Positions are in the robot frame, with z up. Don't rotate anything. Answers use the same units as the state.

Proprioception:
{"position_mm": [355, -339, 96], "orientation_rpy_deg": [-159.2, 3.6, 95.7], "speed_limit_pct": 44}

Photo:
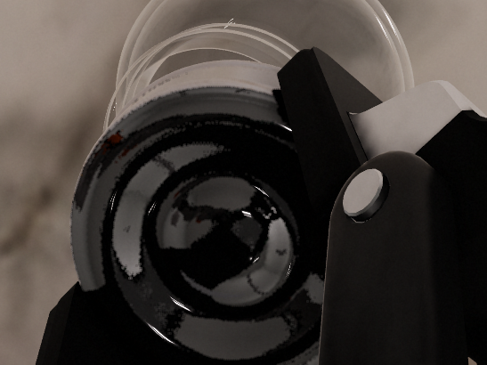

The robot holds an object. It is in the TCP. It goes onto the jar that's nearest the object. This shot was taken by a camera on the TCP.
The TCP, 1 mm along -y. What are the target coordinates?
[355, -340, 96]
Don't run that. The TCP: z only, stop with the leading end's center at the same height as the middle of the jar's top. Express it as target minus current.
[0, 0, -14]
